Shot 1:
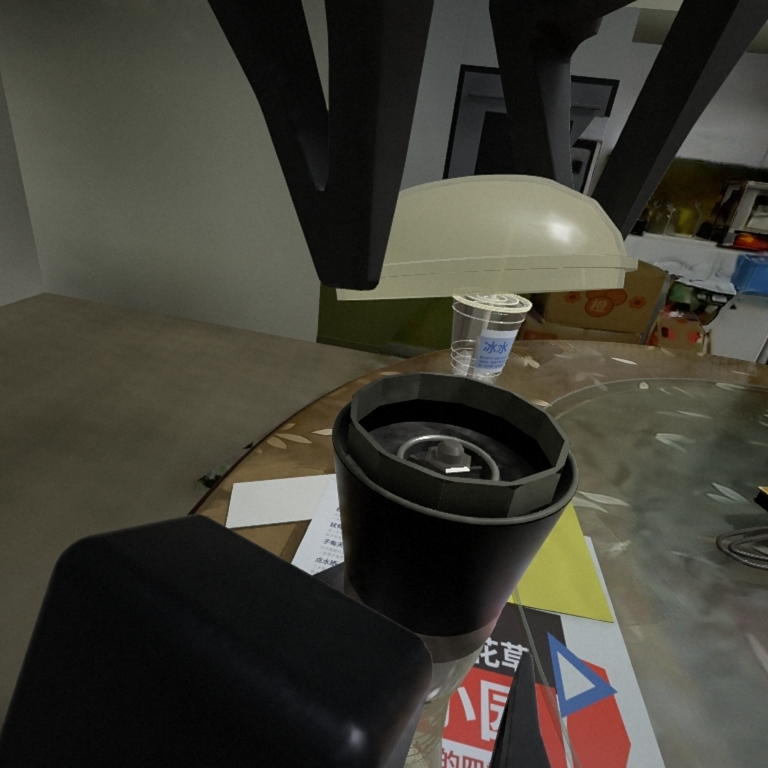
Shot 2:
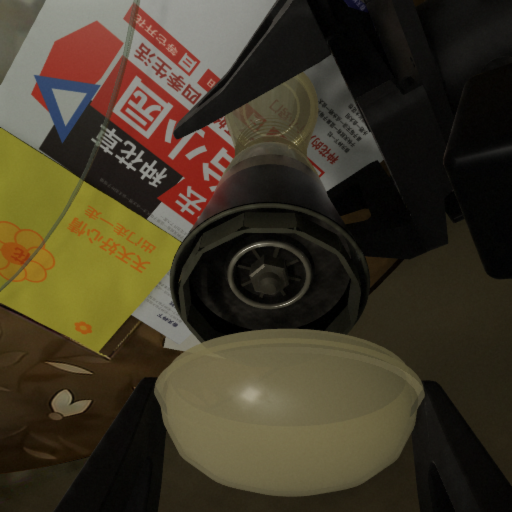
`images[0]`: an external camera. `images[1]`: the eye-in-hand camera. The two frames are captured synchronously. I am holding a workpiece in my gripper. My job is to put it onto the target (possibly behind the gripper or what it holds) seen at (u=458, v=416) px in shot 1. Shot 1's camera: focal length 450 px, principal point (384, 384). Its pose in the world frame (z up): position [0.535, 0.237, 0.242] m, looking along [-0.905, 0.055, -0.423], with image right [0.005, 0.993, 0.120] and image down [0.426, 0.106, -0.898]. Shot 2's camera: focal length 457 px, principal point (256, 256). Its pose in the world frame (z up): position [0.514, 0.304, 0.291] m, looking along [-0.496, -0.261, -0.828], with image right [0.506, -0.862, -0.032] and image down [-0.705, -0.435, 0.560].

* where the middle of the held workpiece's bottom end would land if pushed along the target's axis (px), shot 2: (284, 303)
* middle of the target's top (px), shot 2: (268, 305)
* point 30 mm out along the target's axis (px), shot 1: (485, 291)
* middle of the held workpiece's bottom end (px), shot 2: (286, 388)
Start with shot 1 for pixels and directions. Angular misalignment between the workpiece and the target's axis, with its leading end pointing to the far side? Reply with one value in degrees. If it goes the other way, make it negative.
-13
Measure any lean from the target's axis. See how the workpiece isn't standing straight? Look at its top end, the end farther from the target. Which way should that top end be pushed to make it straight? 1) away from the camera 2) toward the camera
2
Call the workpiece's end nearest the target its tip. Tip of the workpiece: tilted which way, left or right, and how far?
12° to the right
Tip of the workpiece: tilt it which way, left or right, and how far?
12° to the left
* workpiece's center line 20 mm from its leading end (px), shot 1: (471, 189)
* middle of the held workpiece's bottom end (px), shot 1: (471, 294)
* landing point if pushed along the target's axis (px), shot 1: (445, 421)
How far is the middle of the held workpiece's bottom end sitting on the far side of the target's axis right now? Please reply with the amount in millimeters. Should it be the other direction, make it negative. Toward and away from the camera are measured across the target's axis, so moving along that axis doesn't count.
-3.5
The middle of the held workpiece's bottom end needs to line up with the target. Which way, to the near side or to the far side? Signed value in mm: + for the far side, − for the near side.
3.5
